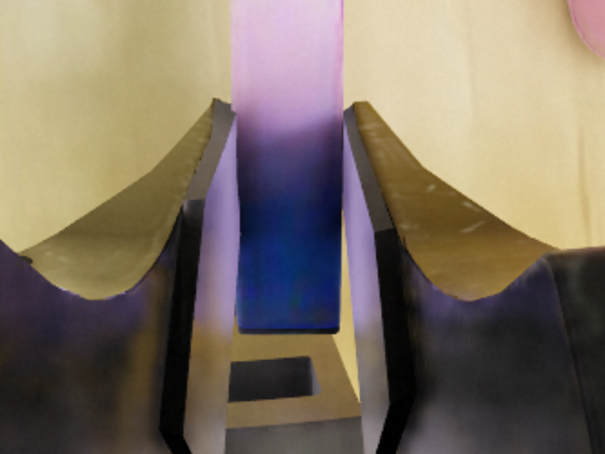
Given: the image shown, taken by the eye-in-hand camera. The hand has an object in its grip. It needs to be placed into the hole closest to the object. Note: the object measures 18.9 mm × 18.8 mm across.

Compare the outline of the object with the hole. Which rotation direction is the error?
Clockwise

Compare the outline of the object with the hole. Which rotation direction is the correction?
Counterclockwise

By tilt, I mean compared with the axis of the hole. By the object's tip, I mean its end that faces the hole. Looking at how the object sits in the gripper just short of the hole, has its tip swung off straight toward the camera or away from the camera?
Its tip has swung 8° away from the camera.

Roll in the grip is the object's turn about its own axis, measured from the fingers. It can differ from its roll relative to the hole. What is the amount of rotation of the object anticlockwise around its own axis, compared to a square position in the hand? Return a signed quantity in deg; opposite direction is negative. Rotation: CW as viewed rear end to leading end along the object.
0

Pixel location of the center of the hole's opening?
(266, 378)

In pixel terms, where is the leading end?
(288, 312)

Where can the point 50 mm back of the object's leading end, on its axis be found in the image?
(287, 59)

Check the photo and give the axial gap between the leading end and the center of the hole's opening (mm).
14.0 mm

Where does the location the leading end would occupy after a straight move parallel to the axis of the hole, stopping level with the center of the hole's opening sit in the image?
(292, 376)

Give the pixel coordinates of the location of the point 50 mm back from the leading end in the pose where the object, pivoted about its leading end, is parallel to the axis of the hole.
(272, 55)
